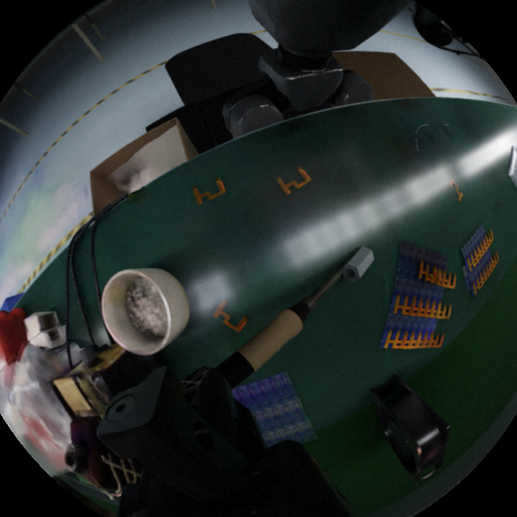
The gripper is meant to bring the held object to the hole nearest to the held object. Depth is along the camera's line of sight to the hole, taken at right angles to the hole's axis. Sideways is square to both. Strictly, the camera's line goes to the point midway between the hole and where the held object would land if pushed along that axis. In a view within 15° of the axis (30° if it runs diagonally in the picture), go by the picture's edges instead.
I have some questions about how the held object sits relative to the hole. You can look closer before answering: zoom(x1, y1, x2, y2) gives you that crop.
zoom(280, 210, 380, 310)
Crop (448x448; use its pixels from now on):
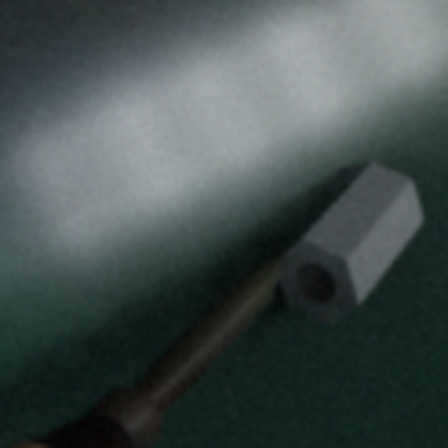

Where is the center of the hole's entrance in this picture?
(315, 283)

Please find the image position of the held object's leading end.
(283, 258)

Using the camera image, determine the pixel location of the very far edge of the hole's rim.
(304, 295)

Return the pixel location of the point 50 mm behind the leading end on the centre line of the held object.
(153, 394)

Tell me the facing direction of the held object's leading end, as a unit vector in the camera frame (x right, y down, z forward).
[0.71, -0.44, 0.56]

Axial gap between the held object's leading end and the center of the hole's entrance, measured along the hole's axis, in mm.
1.4 mm

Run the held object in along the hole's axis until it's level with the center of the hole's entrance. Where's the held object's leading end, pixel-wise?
(286, 254)

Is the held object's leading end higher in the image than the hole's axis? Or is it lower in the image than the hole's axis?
Higher

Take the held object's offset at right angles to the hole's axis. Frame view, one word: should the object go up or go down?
down

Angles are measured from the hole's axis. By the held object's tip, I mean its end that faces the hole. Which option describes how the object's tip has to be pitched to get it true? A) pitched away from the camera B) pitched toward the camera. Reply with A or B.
B

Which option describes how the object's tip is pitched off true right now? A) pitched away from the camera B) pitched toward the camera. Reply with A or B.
A
